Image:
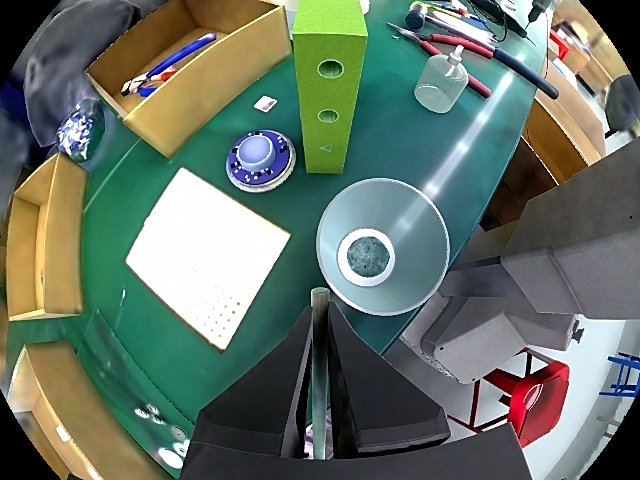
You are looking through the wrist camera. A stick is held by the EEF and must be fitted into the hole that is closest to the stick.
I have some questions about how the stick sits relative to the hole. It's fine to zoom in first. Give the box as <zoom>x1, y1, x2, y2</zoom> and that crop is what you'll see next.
<zoom>100, 70, 460, 430</zoom>
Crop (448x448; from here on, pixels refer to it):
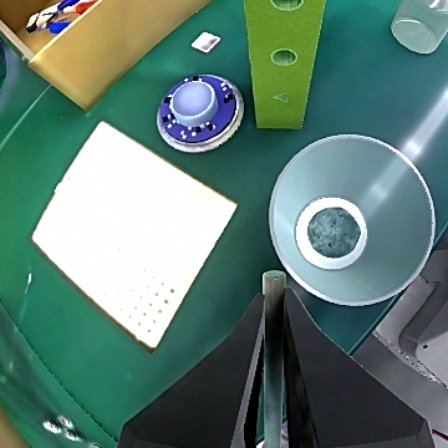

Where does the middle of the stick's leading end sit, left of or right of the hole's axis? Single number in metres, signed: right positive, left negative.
-0.002

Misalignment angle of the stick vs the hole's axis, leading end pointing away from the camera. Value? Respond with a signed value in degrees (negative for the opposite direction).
-19.0

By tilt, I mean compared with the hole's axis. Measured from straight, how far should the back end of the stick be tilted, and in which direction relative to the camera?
19.0°, toward the camera

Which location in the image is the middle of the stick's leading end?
[274, 273]

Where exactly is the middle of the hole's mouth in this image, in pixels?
[284, 57]

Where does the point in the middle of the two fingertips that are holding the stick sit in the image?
[274, 302]

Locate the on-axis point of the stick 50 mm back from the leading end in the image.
[273, 380]

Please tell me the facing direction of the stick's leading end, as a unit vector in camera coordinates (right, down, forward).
[0.01, -0.99, -0.14]

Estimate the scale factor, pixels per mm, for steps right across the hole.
2.2

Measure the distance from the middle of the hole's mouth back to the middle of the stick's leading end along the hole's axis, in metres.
0.095 m

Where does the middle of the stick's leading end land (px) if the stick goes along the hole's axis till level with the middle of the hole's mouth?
[279, 57]

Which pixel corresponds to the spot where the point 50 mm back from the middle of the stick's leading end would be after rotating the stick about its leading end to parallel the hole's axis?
[271, 401]
